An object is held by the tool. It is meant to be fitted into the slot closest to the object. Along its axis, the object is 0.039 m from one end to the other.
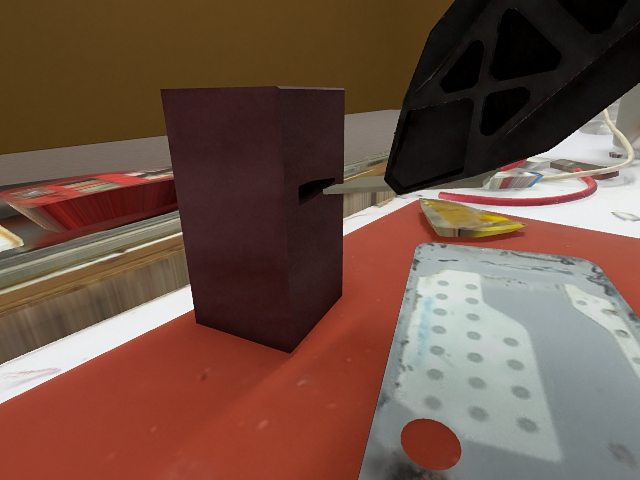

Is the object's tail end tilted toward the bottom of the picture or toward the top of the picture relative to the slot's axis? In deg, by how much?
Up, 7°
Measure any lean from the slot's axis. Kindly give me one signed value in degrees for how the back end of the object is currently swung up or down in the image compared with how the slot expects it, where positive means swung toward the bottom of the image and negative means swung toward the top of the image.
-7°
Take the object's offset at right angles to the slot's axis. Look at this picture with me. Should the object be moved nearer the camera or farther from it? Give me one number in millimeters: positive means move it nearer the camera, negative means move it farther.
-1.0 mm
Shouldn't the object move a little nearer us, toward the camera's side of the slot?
No
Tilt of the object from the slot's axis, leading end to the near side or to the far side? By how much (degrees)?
Far side, 10°
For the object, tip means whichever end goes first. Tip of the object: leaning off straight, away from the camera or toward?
Away
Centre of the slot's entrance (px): (318, 187)
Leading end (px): (342, 184)
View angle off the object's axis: 57°
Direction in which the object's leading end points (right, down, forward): [-0.81, -0.04, 0.59]
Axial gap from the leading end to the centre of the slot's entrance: 7.8 mm
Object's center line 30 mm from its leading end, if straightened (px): (455, 195)
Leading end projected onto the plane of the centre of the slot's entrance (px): (317, 181)
